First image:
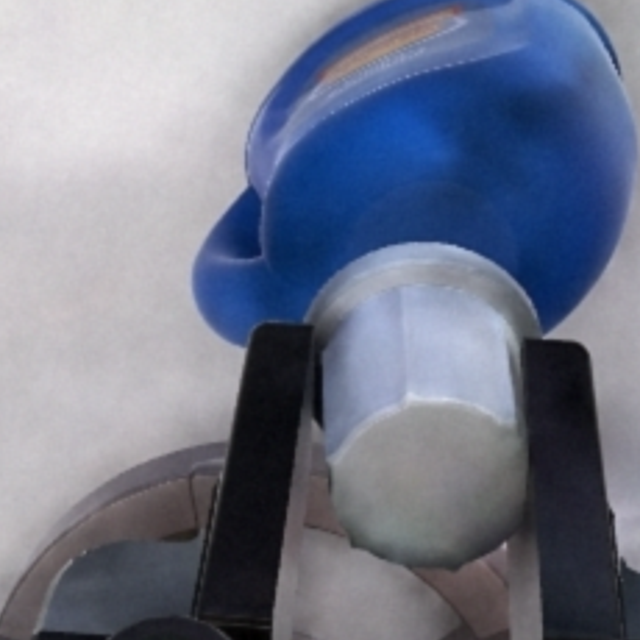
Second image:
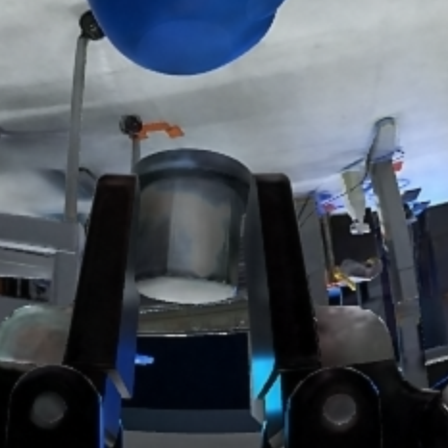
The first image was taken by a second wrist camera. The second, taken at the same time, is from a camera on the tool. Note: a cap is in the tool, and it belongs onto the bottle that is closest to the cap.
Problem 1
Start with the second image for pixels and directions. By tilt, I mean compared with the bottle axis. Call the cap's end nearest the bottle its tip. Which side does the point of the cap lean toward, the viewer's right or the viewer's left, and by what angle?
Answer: The viewer's right, 5°
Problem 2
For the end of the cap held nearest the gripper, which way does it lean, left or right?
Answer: left
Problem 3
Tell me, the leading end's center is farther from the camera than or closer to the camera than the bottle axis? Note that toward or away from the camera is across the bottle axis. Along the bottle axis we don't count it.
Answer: Farther
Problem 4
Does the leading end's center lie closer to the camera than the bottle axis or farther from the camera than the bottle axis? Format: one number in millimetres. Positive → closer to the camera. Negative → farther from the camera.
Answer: -2
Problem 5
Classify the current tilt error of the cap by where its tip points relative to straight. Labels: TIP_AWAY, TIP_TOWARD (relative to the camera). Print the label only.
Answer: TIP_AWAY
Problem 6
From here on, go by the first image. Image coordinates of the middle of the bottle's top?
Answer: x=429, y=263
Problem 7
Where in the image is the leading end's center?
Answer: x=420, y=347
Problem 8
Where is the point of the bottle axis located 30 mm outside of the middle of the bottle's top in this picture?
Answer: x=421, y=351
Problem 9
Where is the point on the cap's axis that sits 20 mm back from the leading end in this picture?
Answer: x=430, y=462
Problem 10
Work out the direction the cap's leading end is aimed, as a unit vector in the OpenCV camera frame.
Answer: [-0.02, -0.36, 0.93]
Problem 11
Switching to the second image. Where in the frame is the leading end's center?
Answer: x=191, y=181
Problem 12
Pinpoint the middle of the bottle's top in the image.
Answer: x=186, y=49
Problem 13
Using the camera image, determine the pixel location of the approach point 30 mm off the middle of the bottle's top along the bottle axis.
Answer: x=190, y=165
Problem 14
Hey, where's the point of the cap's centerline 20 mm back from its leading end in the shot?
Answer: x=185, y=272
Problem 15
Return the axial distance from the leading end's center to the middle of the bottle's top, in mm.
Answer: 33 mm
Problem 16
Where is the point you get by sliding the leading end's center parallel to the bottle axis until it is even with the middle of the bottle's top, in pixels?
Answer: x=186, y=53
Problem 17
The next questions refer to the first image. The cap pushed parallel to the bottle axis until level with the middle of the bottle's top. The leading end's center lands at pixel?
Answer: x=428, y=251
